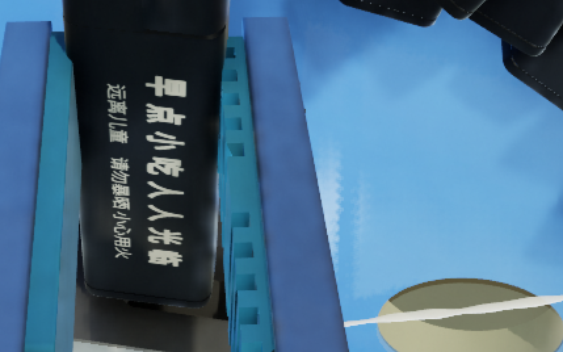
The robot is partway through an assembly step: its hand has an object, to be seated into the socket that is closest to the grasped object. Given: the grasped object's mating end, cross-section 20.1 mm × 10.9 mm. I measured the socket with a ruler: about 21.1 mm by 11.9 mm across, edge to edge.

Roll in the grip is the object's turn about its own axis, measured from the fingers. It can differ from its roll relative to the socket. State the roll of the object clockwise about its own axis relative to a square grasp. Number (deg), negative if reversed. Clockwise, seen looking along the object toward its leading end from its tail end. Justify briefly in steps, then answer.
Across its leading end, its midline runs from x=88, y=266 to x=213, y=282
Square in the fingers, that would run from x=87, y=275 to x=213, y=273
So it's rolled about 9° clockwise
So: 9
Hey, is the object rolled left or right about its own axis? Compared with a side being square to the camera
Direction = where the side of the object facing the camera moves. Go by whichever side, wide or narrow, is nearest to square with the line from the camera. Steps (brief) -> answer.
Across its leading end, its midline runs from x=88, y=266 to x=213, y=282
Square to the camera, that would run from x=87, y=275 to x=213, y=273
So it's rolled about 9° left
So: left
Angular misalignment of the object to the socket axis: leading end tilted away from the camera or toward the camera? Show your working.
If it were straight, the object would be seen about 20° from end-on
It's seen about 32° from end-on
Its tail end leans 32 - 20 = 12° away from the camera, so its leading end points toward the camera
So: toward
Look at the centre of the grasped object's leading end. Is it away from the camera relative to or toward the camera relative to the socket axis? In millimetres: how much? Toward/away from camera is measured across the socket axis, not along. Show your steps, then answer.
Leading end at x=150, y=274, socket at x=189, y=277
Gap along the axis ≈ 2.8 mm
Pushed straight in, it lands at x=151, y=280
Its miss has a component of 2.6 px toward the camera
Scale that way ≈ 6.09 px/mm
Offset = 2.6 / 6.09 = 0.4 mm
So: toward, 0.4 mm
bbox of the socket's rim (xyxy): [118, 233, 258, 323]
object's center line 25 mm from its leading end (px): x=149, y=180
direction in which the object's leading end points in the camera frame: [-0.01, 0.74, 0.67]
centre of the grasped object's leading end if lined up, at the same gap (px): x=189, y=271
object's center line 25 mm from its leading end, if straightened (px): x=148, y=213
